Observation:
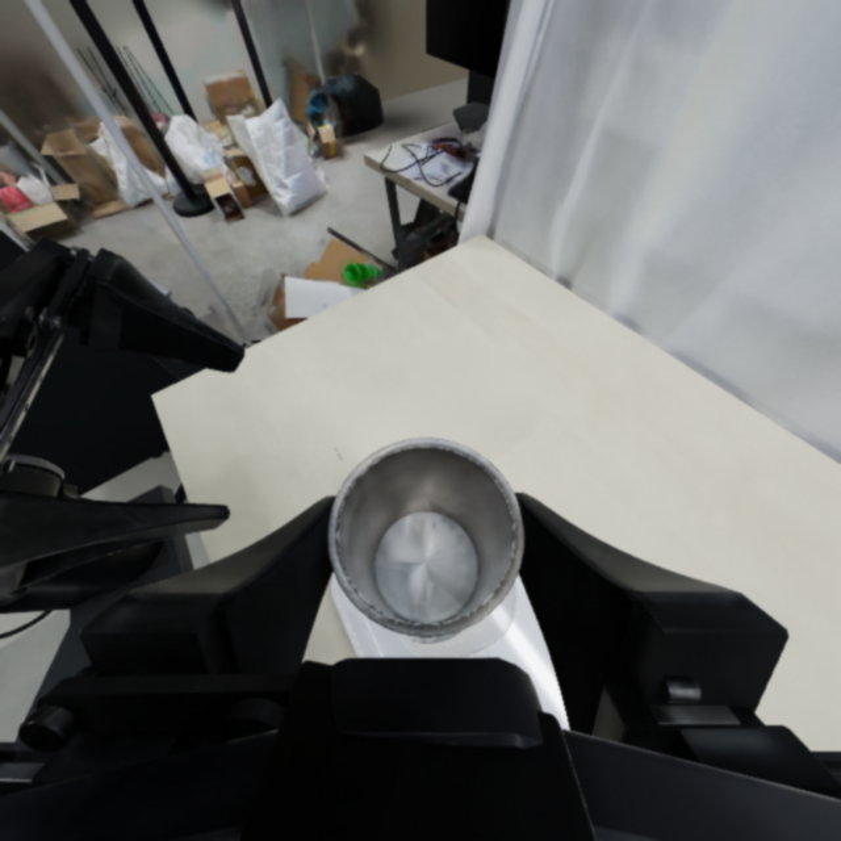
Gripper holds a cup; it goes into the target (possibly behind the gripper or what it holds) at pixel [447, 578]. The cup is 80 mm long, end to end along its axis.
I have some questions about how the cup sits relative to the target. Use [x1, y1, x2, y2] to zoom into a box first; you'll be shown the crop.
[310, 430, 630, 750]
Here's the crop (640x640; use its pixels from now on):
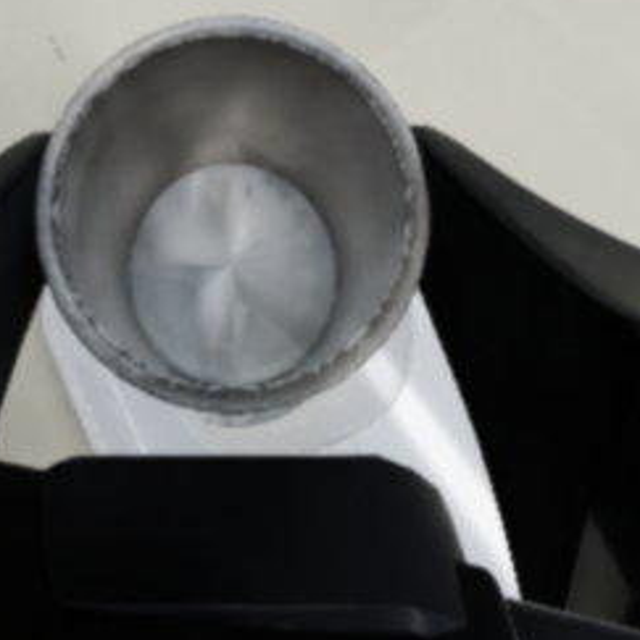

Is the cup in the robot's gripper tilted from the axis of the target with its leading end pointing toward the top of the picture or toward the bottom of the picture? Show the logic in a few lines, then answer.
Leading end at (232, 275)
50 mm back along its center line: (231, 223)
If it were straight, that would be at (230, 262)
The difference has a component of 39.1 px toward the top of the picture
At about 5.05 px/mm, that's 39.1 / 5.05 = 7.7 mm
Its back end leans asin(7.7 / 50) = 9° that way, so its leading end points toward the bottom of the picture
Final answer: Down

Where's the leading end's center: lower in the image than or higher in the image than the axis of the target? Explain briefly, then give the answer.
Leading end at (232, 275), target at (275, 296)
Gap along the axis ≈ 10.9 mm
Pushed straight in, it lands at (232, 277)
Its miss has a component of 19.5 px toward the top of the picture
Scale that way ≈ 3.76 px/mm
Offset = 19.5 / 3.76 = 5.2 mm
Final answer: Higher

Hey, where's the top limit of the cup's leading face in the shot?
(231, 157)

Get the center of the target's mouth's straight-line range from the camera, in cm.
20.0 cm

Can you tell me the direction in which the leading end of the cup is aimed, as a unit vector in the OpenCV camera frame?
[0.02, 0.62, 0.79]

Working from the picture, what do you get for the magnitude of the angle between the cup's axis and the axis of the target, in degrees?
9
